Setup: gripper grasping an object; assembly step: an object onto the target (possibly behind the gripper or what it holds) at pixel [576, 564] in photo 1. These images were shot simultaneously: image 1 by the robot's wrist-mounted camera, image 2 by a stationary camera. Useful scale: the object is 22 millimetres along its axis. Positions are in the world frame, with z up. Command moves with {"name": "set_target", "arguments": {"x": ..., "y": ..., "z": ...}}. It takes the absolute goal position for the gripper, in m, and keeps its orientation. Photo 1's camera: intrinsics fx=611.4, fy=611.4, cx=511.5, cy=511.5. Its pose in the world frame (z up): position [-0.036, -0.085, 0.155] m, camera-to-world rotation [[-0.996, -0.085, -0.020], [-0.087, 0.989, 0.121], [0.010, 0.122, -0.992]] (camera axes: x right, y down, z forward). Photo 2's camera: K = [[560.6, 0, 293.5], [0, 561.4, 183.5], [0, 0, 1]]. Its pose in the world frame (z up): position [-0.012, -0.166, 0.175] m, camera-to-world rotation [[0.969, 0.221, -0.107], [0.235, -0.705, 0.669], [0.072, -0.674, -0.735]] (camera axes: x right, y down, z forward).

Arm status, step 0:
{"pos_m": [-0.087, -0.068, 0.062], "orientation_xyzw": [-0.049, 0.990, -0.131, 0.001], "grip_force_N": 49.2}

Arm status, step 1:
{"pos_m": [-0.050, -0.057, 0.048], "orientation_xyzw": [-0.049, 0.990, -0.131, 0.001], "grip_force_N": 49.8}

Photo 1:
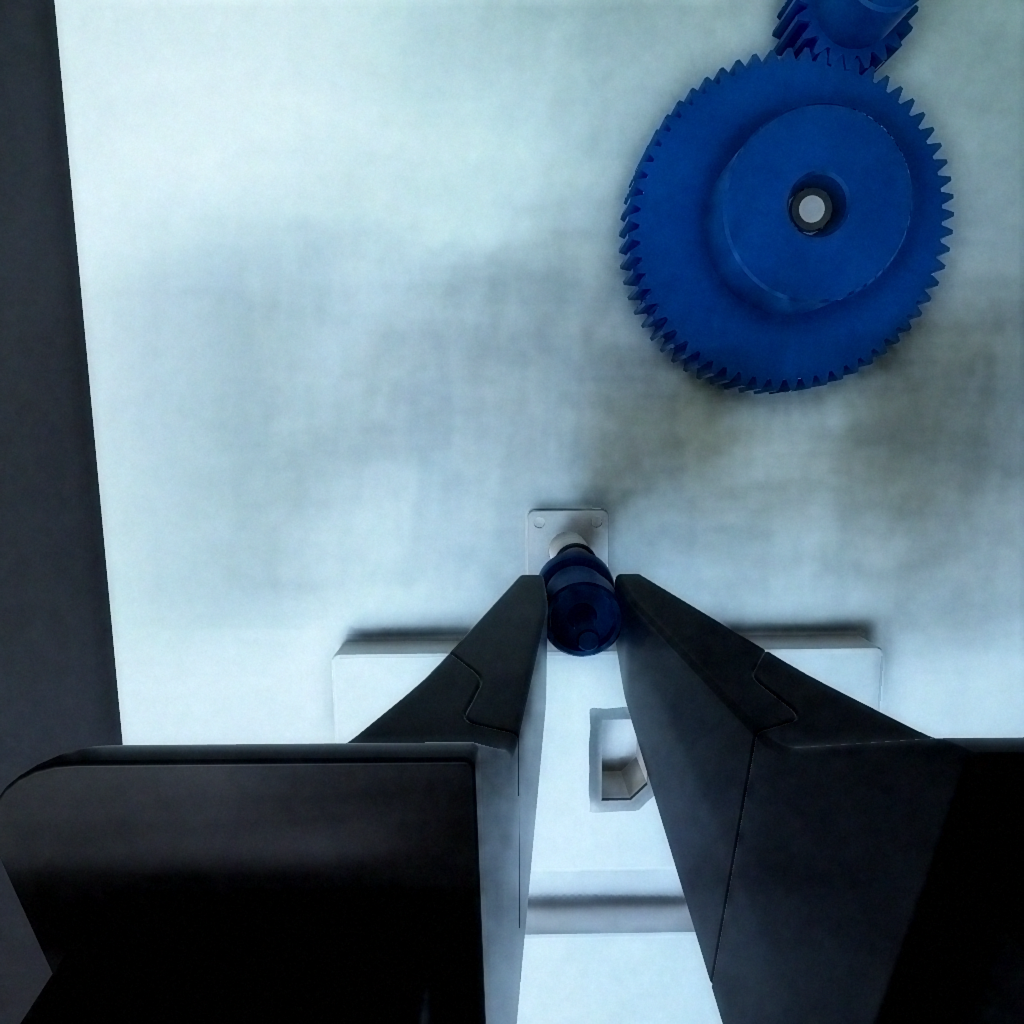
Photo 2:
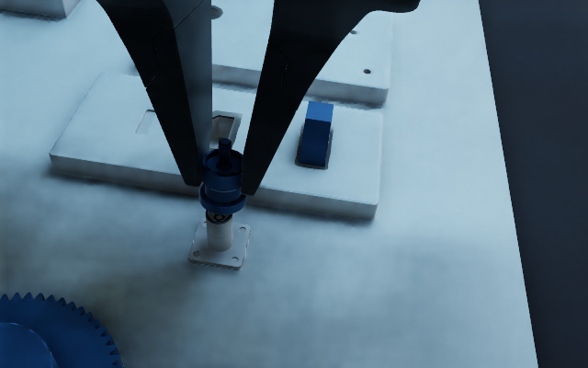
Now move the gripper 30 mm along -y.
{"name": "set_target", "arguments": {"x": -0.050, "y": -0.087, "z": 0.048}}

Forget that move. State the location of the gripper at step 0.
[-0.087, -0.068, 0.062]

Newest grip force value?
49.8 N

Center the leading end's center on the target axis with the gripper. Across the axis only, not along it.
{"name": "set_target", "arguments": {"x": -0.050, "y": -0.061, "z": 0.048}}
